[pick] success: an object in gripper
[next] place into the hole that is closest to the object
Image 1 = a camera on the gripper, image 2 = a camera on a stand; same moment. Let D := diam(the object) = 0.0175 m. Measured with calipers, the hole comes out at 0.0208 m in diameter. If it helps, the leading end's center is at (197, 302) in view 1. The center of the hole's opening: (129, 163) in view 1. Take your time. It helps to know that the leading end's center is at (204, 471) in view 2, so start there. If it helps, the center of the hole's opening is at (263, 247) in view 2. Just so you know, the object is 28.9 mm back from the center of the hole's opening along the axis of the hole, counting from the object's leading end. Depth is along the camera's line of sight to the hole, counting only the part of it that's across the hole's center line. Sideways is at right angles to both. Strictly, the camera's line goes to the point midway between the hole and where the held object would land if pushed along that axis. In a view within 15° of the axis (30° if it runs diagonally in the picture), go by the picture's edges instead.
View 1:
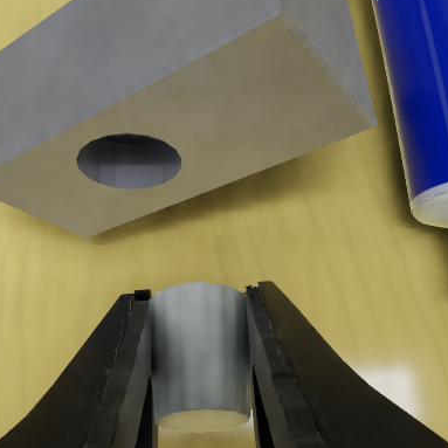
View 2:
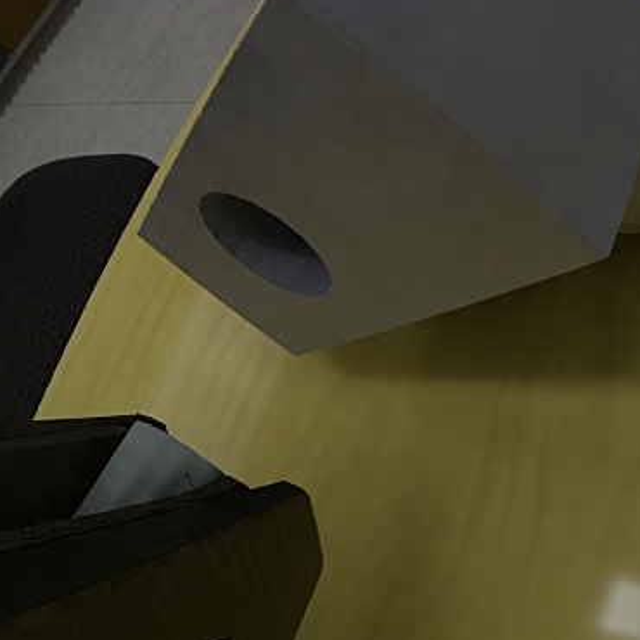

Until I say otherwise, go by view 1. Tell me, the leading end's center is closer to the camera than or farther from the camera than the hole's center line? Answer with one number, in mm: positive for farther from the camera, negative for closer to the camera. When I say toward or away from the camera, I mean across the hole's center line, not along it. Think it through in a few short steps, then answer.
View 1: leading end at (197, 302), hole at (129, 163)
View 2: leading end at (204, 471), hole at (263, 247)
Let g be the gap along the axis, d the offset away from view 1's camera, and s the offset to the right in view 1
s ≈ 12.4 mm
In view 1 it looks 23.4 mm out along the axis: 0.85 g + 0.53 d - 0.03 s = 23.4
In view 2 it looks 7.9 mm across the axis (right is positive): 0.7 d + 0.72 s = 7.9
Solving: g = 28.9 mm, d = -1.5 mm
Answer: -1.5
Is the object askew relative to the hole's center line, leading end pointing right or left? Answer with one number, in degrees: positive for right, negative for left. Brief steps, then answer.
Leading end at (197, 302)
10 mm back along its center line: (199, 360)
If it were straight, that would be at (199, 362)
The difference has a component of 0.1 px left
At about 6.18 px/mm, that's 0.1 / 6.18 = 0.0 mm
Its tail end leans asin(0.0 / 10) = 0° that way
Answer: 0
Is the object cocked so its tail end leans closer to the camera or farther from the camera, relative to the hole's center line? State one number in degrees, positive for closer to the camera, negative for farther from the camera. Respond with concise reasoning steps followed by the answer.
If it were straight, the object would be seen about 72° from end-on
It's seen about 66° from end-on
Its tail end leans 72 - 66 = 6° closer to the camera, so its leading end points farther from the camera
Answer: 6
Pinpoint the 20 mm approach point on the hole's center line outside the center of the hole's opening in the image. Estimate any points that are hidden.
(126, 257)
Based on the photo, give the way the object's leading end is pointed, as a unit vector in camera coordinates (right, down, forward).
[-0.03, -0.80, 0.60]
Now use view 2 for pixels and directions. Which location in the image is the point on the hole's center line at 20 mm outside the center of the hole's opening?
(177, 372)
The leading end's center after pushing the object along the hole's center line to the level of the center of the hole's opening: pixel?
(335, 262)
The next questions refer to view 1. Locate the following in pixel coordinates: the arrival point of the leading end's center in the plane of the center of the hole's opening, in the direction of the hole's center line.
(192, 159)
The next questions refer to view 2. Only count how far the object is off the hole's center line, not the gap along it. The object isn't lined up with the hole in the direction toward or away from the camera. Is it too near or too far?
Too near
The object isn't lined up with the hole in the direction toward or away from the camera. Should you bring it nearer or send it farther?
Farther
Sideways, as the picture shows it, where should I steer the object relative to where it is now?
Further left
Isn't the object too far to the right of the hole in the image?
Yes
